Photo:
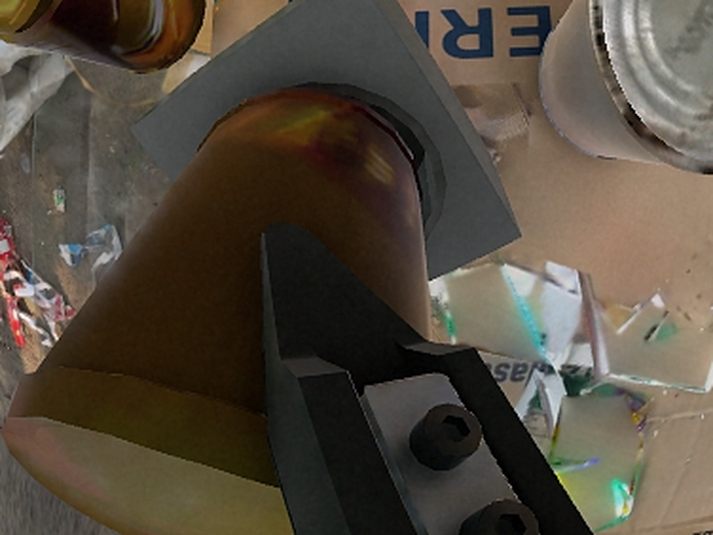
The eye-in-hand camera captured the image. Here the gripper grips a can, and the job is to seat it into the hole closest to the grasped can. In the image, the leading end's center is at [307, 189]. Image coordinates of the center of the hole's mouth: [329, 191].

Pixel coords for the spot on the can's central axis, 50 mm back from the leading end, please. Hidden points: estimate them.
[276, 302]
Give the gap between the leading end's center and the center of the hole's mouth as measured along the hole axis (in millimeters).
10.6 mm
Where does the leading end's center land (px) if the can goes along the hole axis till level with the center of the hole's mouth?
[312, 172]
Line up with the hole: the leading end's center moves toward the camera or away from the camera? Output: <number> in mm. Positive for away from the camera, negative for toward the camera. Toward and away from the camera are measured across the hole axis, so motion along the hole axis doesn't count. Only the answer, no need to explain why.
6.0
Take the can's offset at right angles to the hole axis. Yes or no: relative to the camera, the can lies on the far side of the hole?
No
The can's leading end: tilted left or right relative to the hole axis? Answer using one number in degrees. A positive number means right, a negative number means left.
-1
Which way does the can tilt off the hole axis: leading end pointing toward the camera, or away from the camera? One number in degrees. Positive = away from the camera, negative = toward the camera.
1
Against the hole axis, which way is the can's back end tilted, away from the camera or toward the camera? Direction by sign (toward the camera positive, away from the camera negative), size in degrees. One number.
1
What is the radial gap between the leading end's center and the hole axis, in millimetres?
9.3 mm
